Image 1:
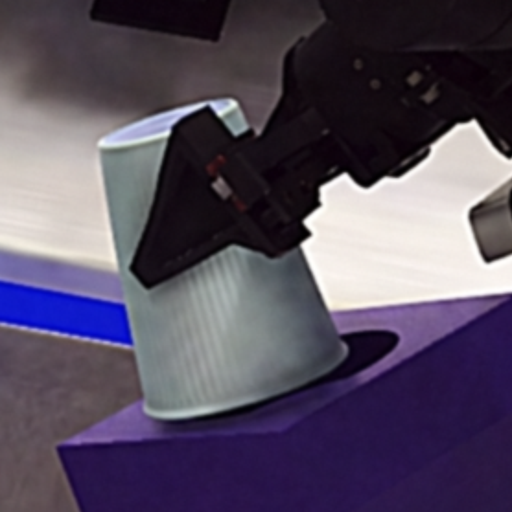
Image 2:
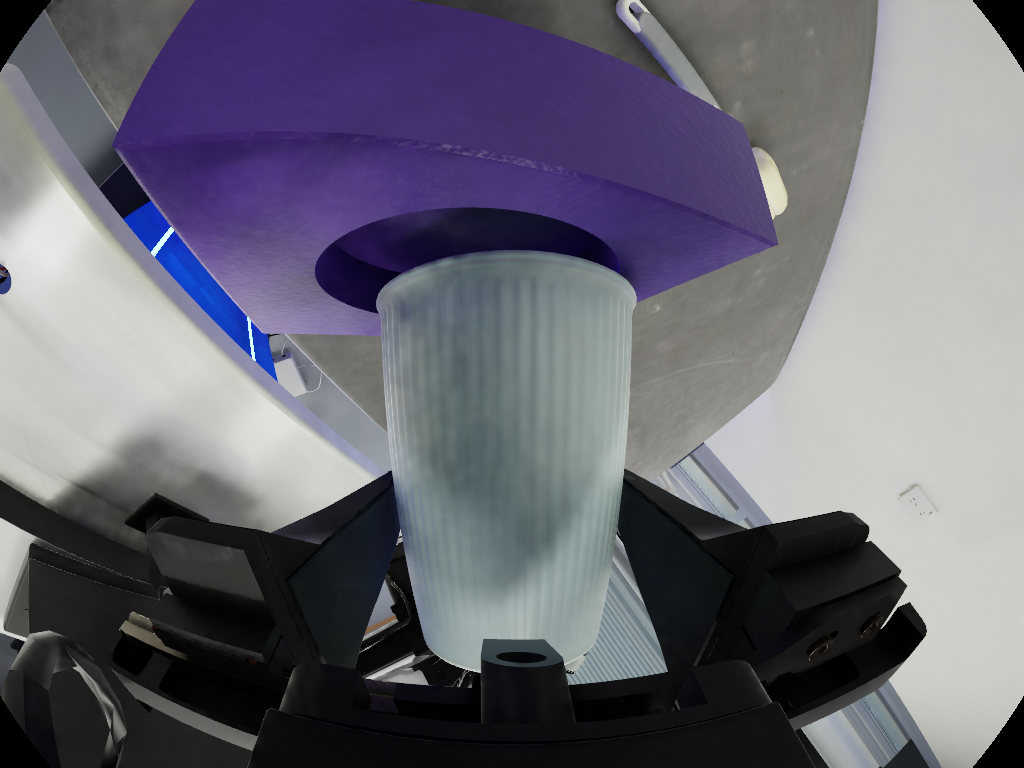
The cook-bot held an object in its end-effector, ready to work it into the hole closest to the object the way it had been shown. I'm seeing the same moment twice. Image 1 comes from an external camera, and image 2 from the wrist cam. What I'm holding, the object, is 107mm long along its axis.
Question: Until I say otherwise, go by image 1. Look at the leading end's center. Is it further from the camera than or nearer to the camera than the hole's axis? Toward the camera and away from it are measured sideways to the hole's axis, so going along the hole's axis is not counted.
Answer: nearer

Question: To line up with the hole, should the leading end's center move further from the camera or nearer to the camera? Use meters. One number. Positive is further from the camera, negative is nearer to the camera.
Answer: 0.0032

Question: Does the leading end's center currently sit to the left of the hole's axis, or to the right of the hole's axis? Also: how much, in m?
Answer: 0.0172 m left

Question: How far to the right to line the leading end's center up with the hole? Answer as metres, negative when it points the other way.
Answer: 0.0172

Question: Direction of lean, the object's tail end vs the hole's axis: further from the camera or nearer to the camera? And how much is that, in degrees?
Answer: 1° nearer

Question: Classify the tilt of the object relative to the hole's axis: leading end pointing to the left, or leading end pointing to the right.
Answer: left
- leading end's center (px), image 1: (247, 381)
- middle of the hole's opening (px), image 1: (291, 373)
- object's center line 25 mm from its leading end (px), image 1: (229, 321)
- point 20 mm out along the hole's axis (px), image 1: (274, 326)
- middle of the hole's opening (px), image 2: (465, 283)
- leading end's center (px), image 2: (505, 306)
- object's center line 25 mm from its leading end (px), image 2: (505, 383)
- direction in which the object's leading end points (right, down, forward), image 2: [-0.02, -0.99, 0.15]
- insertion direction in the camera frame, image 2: [-0.03, -1.00, 0.10]
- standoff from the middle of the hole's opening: 0.0037 m
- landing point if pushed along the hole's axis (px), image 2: (504, 296)
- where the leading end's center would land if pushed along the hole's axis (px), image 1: (250, 390)
